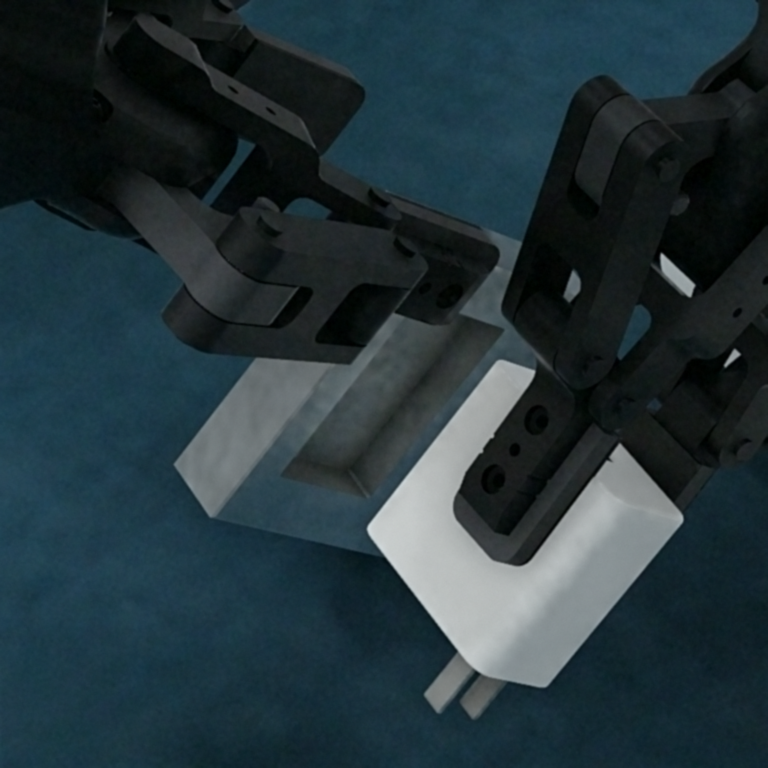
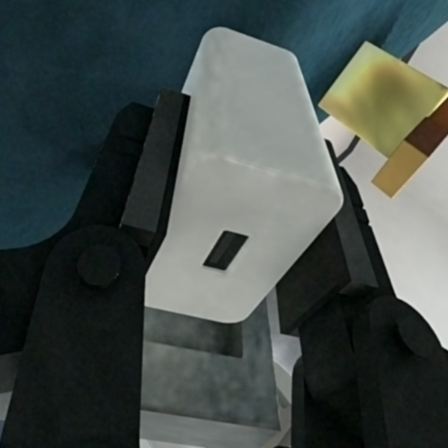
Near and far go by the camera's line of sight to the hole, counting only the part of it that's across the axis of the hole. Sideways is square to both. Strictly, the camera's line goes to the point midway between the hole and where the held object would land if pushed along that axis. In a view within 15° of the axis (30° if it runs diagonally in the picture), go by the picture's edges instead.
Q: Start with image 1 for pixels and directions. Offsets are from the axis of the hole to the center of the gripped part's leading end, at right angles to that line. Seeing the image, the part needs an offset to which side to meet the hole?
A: The left

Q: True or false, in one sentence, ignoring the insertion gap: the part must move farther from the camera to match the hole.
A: False, it must not move farther from the camera.

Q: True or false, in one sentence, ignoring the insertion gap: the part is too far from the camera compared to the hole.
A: True, it is too far from the camera.
